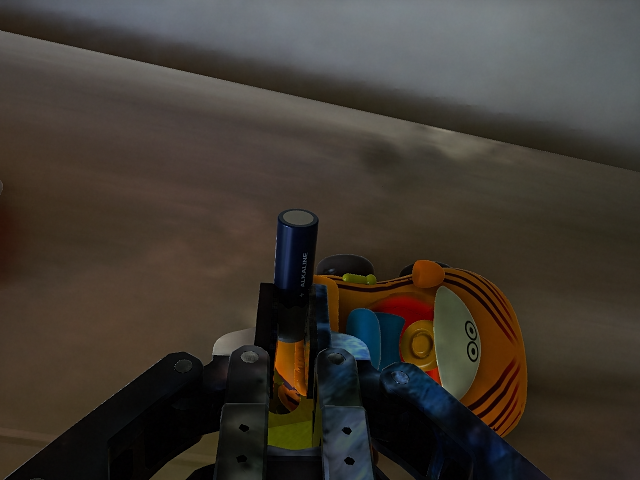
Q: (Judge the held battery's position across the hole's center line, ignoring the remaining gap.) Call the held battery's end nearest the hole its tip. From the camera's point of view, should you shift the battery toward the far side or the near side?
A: The near side
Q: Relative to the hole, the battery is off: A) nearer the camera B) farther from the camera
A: B
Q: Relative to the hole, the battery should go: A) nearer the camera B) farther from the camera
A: A
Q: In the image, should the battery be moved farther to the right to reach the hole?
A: No
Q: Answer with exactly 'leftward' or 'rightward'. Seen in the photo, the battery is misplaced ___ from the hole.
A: rightward
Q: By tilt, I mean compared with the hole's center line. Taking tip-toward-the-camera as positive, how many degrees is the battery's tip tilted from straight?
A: 8 degrees
